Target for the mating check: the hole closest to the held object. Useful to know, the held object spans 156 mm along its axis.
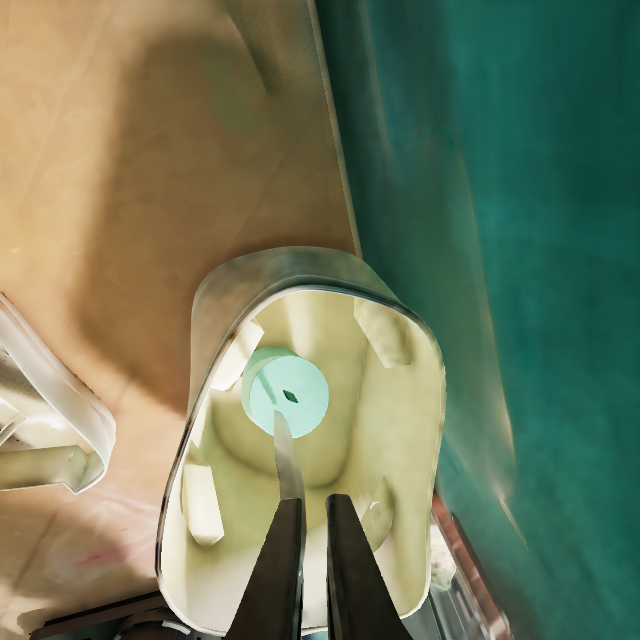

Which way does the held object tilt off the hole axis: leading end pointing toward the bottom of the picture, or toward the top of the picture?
Up

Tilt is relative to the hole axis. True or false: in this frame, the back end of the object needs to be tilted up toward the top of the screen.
True

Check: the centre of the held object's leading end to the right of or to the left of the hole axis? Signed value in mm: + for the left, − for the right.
7

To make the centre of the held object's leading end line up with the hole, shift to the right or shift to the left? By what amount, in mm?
Right, 7 mm

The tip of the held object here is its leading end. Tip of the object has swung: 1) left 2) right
2

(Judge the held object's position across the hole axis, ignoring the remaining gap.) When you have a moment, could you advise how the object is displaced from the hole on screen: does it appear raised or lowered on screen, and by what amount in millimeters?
Lowered, 9 mm

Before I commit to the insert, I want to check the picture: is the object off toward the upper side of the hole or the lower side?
It's off toward the lower side in the picture.
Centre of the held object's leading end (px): (280, 413)
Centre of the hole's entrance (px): (290, 396)
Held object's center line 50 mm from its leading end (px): (282, 432)
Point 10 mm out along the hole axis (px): (295, 397)

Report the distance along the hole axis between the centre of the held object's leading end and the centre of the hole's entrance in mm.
Can't tell exactly from nearly end-on: about 0 to 14 mm. A side view would help.
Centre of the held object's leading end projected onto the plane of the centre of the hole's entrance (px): (278, 412)
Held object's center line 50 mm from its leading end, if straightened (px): (306, 426)
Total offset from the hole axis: 11 mm
